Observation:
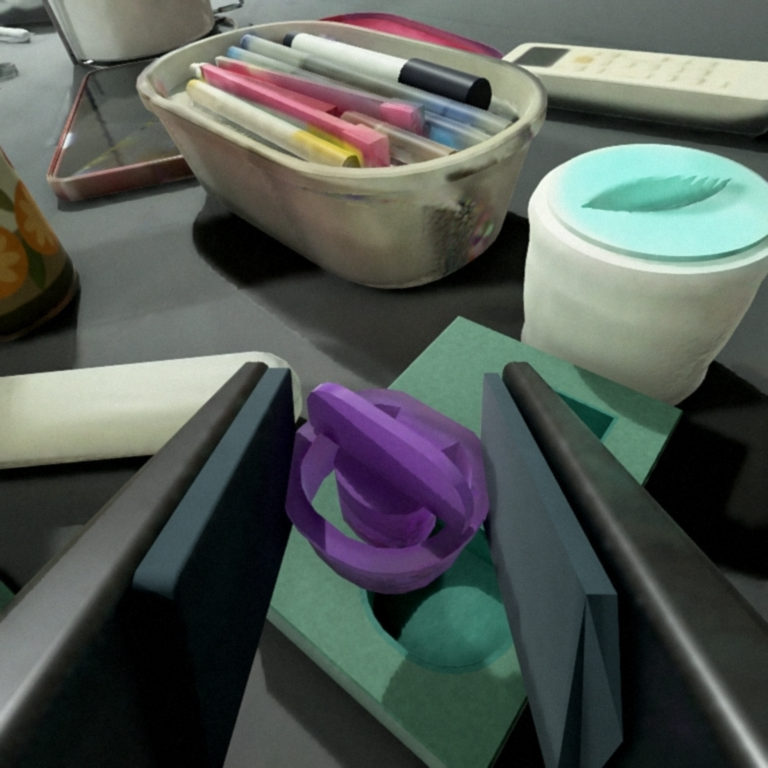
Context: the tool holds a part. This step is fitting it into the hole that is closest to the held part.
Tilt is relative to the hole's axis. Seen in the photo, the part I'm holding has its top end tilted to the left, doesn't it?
No
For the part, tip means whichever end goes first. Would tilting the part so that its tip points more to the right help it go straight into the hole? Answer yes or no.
yes
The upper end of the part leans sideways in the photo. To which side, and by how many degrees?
Right, 4°
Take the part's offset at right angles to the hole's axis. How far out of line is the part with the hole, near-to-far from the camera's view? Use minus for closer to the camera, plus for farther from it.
+1 mm
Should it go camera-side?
Yes.
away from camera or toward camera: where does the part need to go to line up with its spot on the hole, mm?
toward camera, 1 mm
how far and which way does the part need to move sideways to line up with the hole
9 mm right
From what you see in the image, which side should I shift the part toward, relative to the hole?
The right
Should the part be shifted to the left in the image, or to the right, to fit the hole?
It should be shifted to the right.
